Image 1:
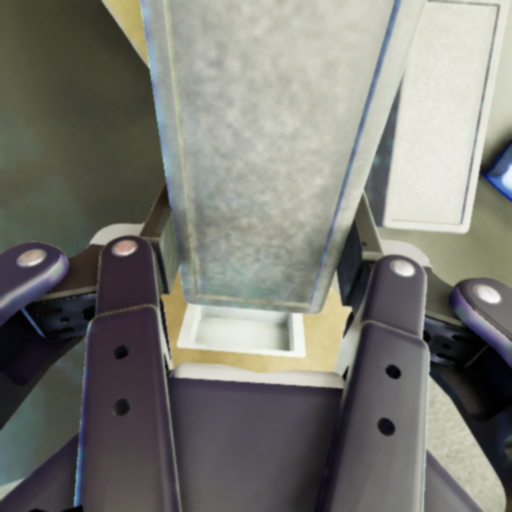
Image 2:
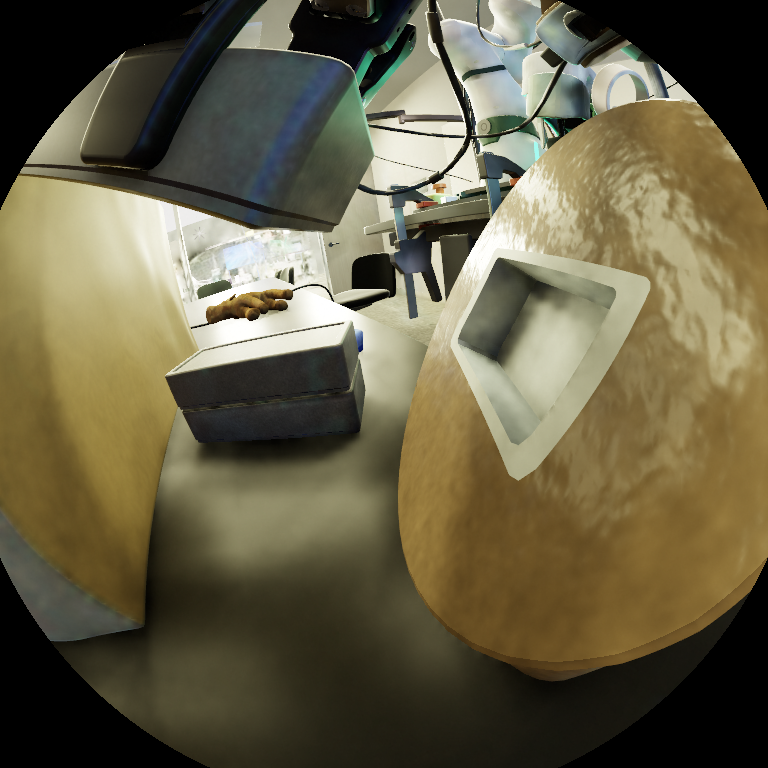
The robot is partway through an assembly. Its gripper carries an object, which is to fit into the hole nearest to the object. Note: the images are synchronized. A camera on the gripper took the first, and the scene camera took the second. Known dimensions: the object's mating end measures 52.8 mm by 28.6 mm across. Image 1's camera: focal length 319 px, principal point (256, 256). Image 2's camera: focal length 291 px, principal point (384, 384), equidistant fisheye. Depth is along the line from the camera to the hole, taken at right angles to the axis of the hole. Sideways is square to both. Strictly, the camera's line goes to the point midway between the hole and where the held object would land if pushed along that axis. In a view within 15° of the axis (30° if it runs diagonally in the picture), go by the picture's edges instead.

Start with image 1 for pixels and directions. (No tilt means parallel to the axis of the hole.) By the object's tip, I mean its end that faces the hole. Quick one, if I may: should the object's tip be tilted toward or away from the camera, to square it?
Toward
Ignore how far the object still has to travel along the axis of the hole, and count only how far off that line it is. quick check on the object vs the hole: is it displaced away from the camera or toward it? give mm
toward the camera, 15 mm
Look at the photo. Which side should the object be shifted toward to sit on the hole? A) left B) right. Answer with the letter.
A
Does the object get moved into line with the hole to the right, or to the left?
left
